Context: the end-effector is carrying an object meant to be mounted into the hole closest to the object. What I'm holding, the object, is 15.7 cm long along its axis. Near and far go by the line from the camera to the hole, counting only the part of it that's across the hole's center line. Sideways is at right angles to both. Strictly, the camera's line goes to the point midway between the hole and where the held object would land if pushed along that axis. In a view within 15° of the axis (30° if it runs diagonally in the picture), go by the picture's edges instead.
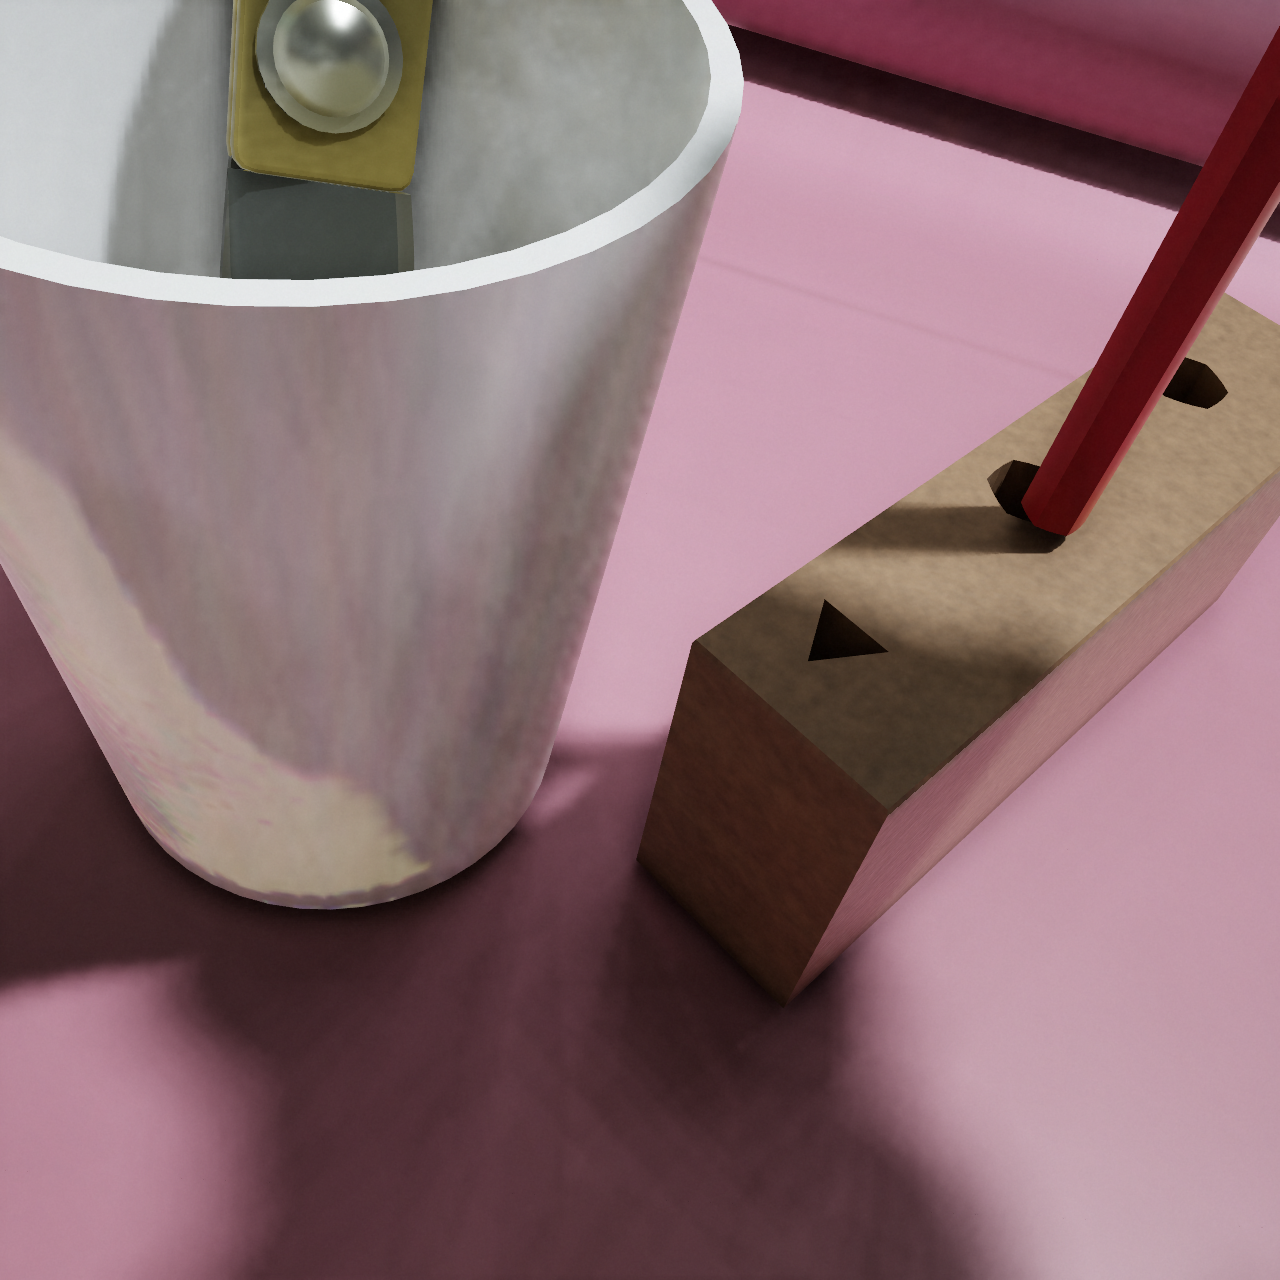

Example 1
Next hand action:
Move the object 3 mm left and 6 mm away from the camera. Then guide it straight in.
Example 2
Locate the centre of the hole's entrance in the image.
[1033, 493]
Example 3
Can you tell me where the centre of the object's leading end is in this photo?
[1052, 512]
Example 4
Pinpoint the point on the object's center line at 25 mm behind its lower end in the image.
[1139, 360]
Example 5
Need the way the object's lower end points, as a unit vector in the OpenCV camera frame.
[-0.15, 0.62, 0.77]
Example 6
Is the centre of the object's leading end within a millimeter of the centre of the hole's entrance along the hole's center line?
No
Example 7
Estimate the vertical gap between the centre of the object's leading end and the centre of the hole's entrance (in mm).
3
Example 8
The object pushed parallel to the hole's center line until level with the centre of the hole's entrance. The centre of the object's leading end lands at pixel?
[1043, 529]
